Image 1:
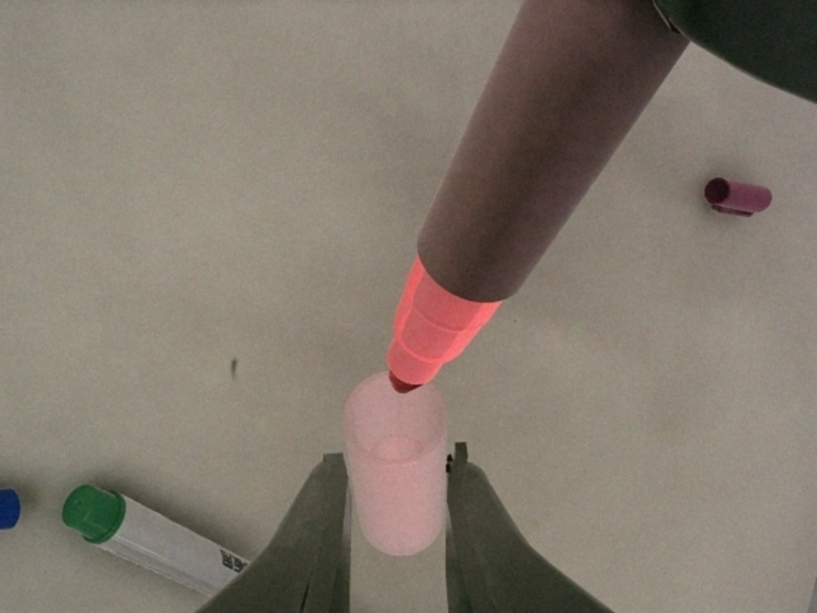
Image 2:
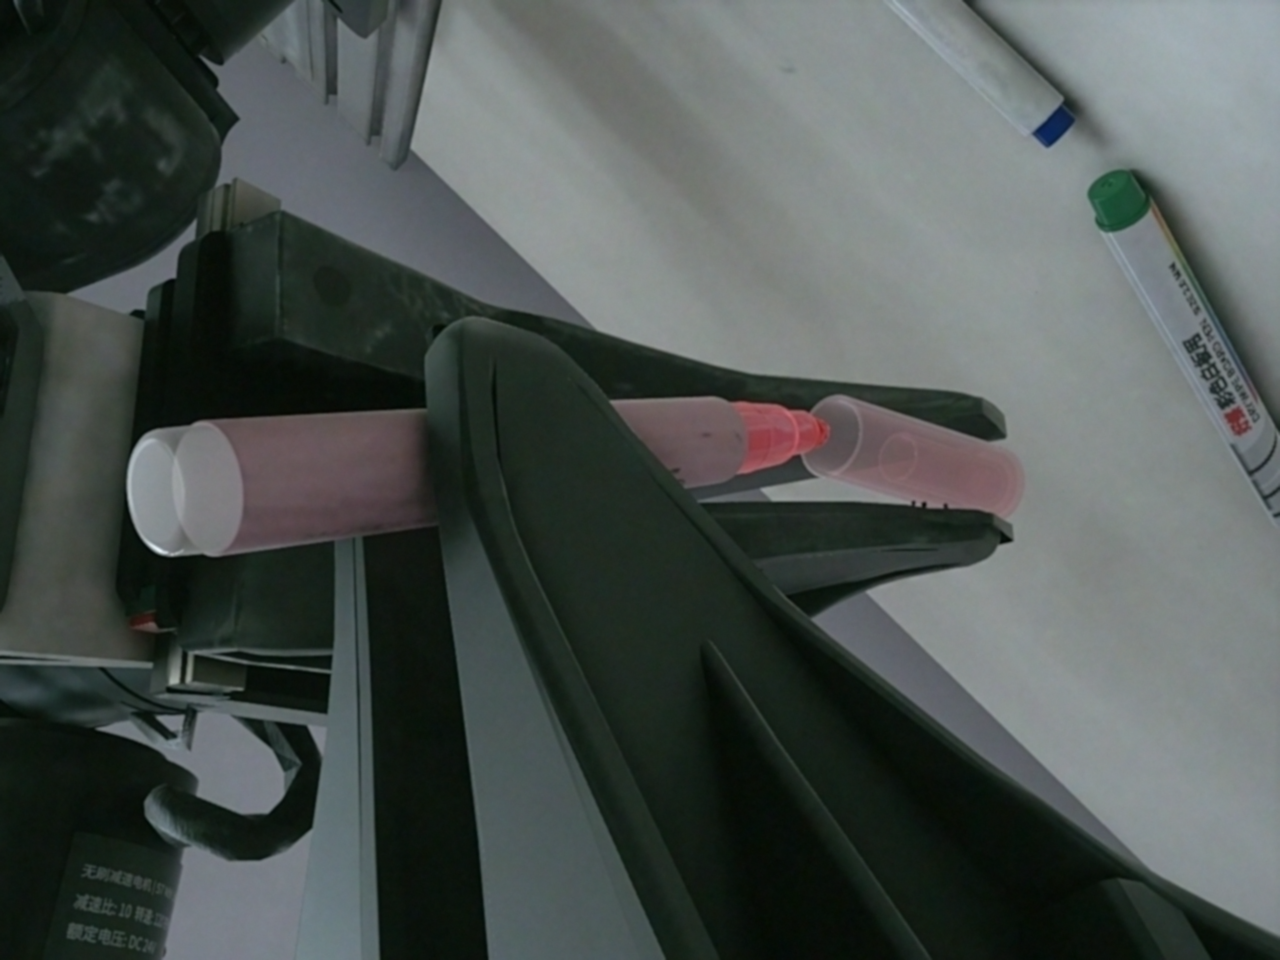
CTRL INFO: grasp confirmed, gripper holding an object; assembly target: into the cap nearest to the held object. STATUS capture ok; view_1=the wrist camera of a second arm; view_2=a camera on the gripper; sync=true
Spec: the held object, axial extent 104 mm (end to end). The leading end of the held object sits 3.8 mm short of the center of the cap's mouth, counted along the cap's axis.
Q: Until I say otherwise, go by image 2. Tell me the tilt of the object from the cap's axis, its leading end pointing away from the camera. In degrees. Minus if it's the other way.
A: 13
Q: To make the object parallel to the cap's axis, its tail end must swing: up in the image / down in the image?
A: up
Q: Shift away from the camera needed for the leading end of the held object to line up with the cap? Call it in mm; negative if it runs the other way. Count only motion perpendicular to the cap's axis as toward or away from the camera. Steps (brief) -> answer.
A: Image 2: leading end at (825, 431), cap at (831, 436)
Image 1: leading end at (400, 388), cap at (394, 416)
Let g be the gap along the axis, d the offset away from image 2's camera, and s the offset downward in image 2
s ≈ -0.4 mm
In image 2 it looks 1.0 mm out along the axis: 0.69 g + 0.72 d = 1.0
In image 1 it looks 3.3 mm out along the axis: 0.38 g - 0.79 d - 0.48 s = 3.3
Solving: g = 3.7 mm, d = -2.2 mm
So: 2.2
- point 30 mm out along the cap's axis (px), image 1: (386, 292)
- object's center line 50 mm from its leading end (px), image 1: (580, 71)
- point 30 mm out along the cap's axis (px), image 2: (682, 389)
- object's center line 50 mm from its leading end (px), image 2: (590, 454)
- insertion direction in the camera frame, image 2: [0.76, 0.19, 0.63]
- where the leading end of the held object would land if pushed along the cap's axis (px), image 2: (842, 437)
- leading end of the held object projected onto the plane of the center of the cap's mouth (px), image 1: (400, 400)
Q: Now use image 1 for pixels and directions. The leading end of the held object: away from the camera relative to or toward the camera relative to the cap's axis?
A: away
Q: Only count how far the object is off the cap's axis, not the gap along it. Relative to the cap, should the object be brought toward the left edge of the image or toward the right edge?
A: It should be brought toward the left edge.
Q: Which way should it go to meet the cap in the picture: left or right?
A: Left
